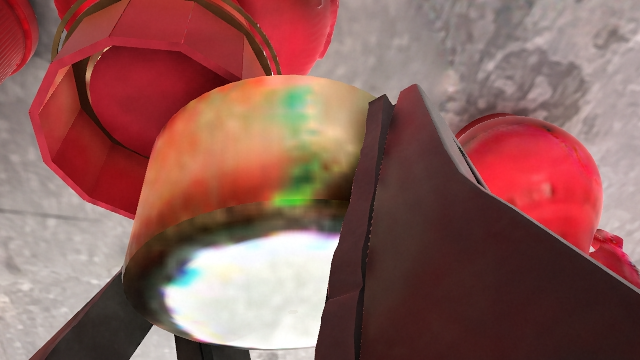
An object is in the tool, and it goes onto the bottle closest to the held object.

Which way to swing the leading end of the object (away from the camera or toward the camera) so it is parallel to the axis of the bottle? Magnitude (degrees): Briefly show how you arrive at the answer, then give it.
Leading end at x=287, y=177
20 mm back along its center line: x=292, y=281
If it were straight, that would be at x=293, y=268
The difference has a component of 14.9 px away from the camera
At about 4.43 px/mm, that's 14.9 / 4.43 = 3.4 mm
Its back end leans asin(3.4 / 20) = 10° that way, so its leading end points toward the camera
So: Away, 10 degrees
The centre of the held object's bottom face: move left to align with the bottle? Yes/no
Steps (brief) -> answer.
Leading end at x=287, y=177, bottle at x=156, y=145
Gap along the axis ≈ 6.5 mm
Pushed straight on, it lands at x=285, y=154
Its miss has a component of 129.8 px right
Scale that way ≈ 5.64 px/mm
Offset = 129.8 / 5.64 = 23.0 mm
So: Yes
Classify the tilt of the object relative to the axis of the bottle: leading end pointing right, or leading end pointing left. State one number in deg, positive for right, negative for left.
-1
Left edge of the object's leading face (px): x=150, y=166
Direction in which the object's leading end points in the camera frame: [-0.09, -0.77, 0.63]
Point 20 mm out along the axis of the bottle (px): x=132, y=228
